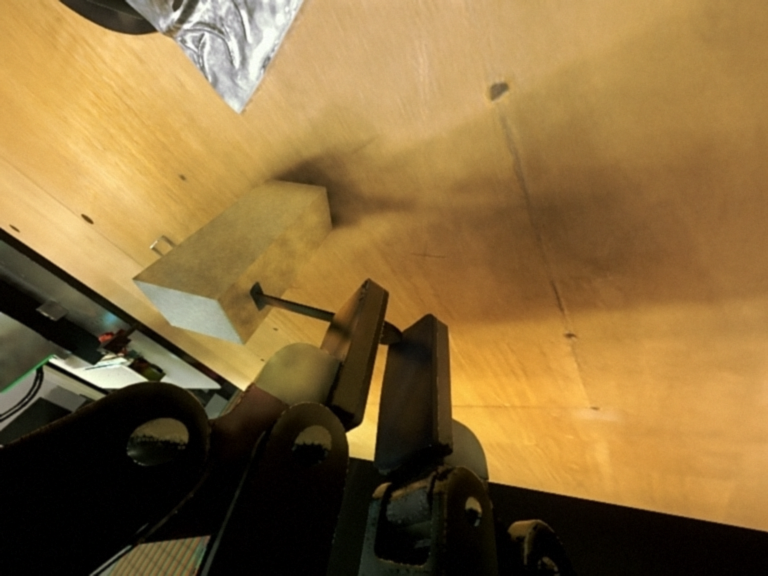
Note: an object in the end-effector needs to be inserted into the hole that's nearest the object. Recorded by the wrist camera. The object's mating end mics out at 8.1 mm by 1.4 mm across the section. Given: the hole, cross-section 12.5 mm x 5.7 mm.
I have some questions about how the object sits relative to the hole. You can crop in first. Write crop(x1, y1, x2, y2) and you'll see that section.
crop(230, 240, 350, 360)
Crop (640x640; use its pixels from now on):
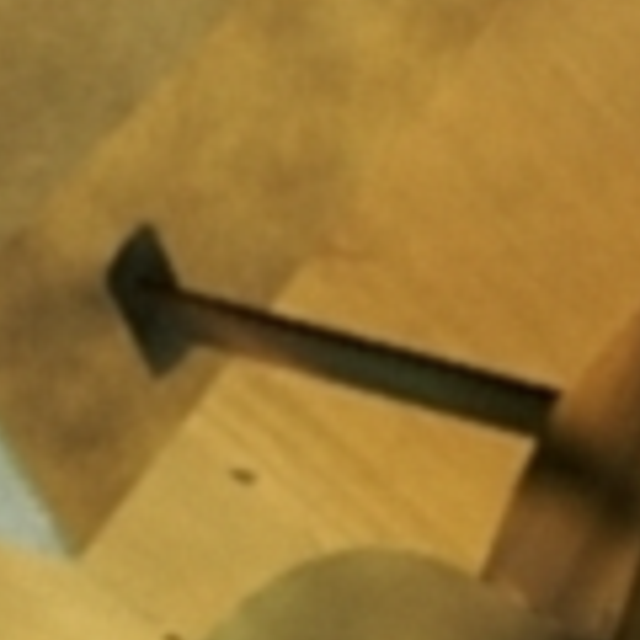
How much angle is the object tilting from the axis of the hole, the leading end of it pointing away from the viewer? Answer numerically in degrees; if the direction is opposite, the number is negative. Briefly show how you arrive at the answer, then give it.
If it were straight, the object would be seen about 55° from end-on
It's seen about 51° from end-on
Its back end leans 55 - 51 = 4° toward the viewer, so its leading end points away from the viewer
Answer: 4
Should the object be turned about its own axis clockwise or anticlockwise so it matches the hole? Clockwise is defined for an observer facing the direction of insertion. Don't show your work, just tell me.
clockwise
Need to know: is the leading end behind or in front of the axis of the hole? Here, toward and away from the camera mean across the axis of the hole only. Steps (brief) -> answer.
Leading end at [157, 309], hole at [154, 305]
Gap along the axis ≈ 2.0 mm
Pushed straight in, it lands at [131, 303]
Its miss has a component of 21.8 px toward the viewer
Scale that way ≈ 9.0 px/mm
Offset = 21.8 / 9.0 = 2.4 mm
Answer: in front
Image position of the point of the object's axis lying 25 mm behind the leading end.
[473, 399]
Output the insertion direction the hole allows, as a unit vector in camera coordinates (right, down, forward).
[-0.96, -0.20, 0.21]
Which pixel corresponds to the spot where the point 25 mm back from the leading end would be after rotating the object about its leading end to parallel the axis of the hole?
[489, 387]
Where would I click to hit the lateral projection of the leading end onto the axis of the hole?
[178, 311]
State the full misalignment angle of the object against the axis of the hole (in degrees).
5°
